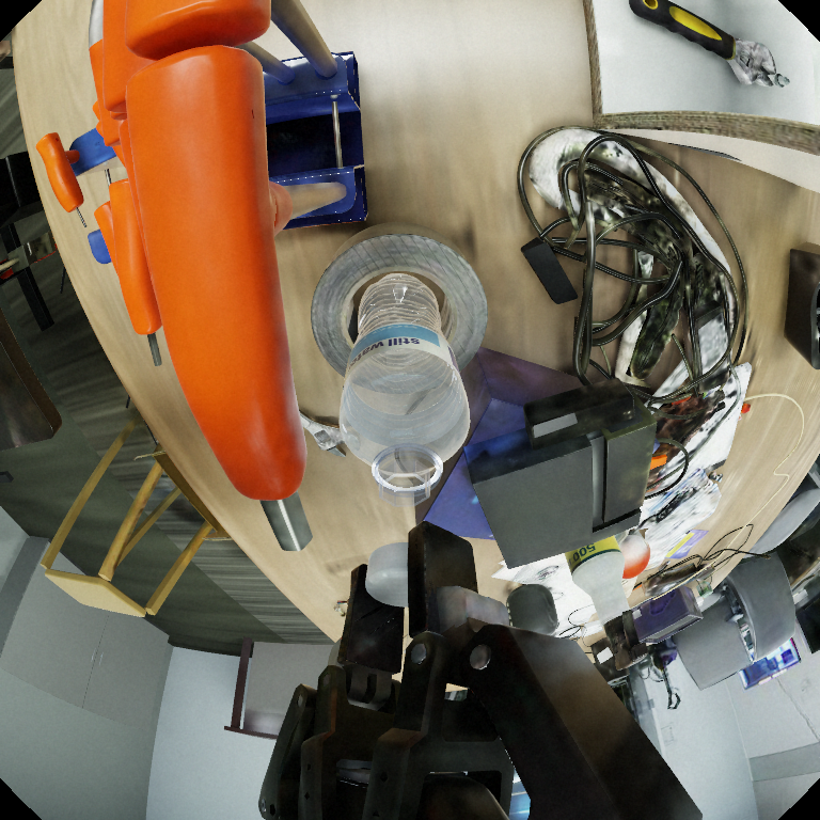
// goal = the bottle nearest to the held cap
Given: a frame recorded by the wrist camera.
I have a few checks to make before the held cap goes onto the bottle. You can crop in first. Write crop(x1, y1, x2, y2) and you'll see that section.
crop(290, 440, 460, 610)
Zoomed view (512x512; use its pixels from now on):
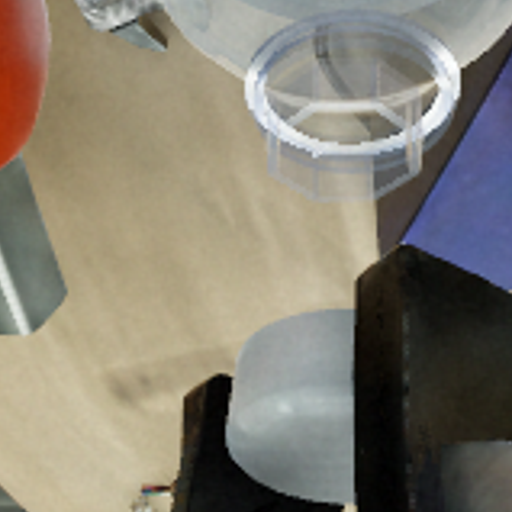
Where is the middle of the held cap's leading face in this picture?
(353, 373)
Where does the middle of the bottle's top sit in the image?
(343, 154)
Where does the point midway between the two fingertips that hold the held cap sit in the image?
(356, 346)
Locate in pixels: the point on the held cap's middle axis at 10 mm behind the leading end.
(352, 450)
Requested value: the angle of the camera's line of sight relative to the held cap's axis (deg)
58.6
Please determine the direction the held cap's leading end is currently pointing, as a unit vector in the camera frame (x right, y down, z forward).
[0.01, -0.58, 0.82]
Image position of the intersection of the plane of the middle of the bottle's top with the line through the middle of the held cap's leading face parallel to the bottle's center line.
(345, 154)
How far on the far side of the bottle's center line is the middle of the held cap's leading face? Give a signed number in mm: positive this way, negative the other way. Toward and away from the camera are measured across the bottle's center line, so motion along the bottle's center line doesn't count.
-0.1
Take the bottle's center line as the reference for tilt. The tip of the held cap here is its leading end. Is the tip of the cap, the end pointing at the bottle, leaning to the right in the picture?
Yes
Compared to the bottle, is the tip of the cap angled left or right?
Right.
